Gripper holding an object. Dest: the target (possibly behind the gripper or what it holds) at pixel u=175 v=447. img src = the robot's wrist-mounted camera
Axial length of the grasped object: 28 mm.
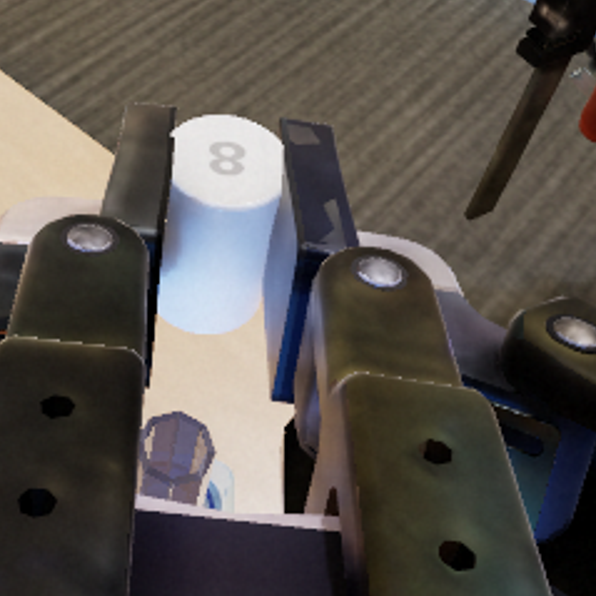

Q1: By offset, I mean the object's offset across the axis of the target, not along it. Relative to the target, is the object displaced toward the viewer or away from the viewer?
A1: Away from the viewer
